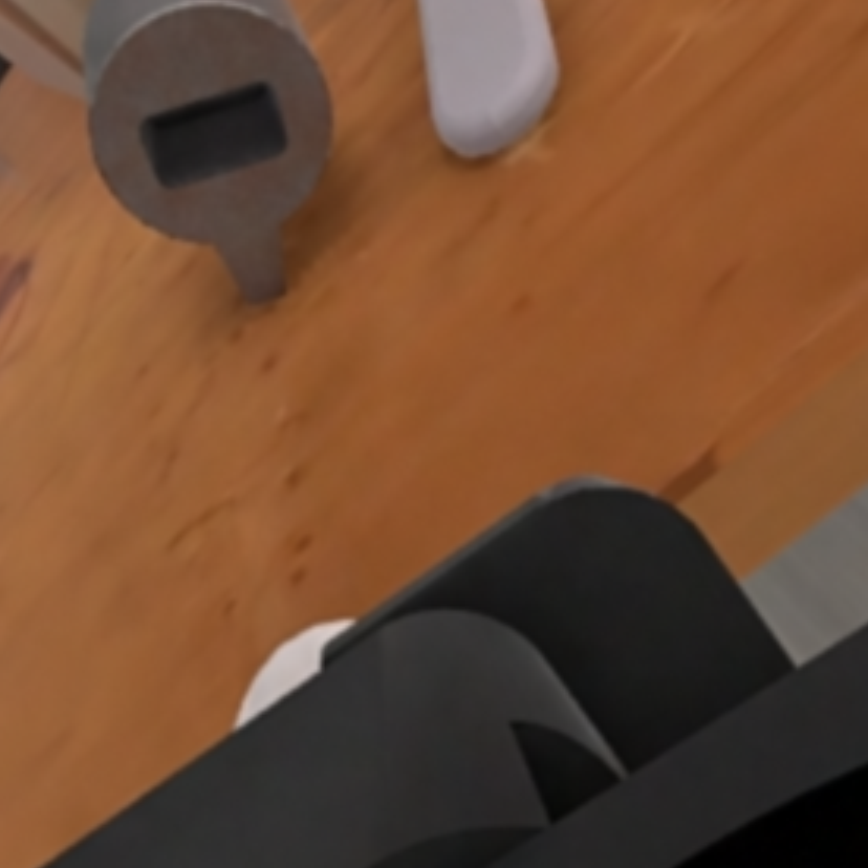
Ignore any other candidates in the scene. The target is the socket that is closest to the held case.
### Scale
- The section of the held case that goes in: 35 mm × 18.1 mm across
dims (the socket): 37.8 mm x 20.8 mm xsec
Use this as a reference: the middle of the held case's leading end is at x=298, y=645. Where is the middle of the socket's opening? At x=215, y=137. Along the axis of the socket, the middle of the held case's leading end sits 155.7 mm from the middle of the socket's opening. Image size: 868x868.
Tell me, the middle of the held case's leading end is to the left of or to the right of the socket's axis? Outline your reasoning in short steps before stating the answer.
Leading end at x=298, y=645, socket at x=215, y=137
Gap along the axis ≈ 155.7 mm
Pushed straight in, it lands at x=187, y=145
Its miss has a component of 28.7 px to the left
Scale that way ≈ 3.74 px/mm
Offset = 28.7 / 3.74 = 7.7 mm
Answer: Left
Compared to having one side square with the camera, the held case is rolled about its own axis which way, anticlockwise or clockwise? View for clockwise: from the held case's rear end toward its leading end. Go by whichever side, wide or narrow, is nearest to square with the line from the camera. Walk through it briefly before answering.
Across its leading end, its midline runs from x=261, y=660 to x=334, y=630
Square to the camera, that would run from x=260, y=667 to x=336, y=623
So it's rolled about 27° clockwise
Answer: Clockwise
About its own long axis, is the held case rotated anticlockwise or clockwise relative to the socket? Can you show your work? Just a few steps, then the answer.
Across its leading end, its midline runs from x=261, y=660 to x=334, y=630
Matched to the socket, that would run from x=260, y=667 to x=336, y=623
So it's rolled about 27° clockwise
Answer: Clockwise
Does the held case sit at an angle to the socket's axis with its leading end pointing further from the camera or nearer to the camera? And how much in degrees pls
12° nearer
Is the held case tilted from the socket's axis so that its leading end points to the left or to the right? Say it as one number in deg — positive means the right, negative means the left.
-16
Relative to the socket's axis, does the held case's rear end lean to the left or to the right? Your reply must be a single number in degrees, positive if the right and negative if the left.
16
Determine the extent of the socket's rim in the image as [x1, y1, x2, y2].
[133, 76, 291, 193]
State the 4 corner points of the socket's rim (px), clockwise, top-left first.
x=133, y=121, x=272, y=76, x=291, y=152, x=162, y=193
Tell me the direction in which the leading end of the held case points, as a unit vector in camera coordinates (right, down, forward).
[-0.49, -0.78, 0.38]
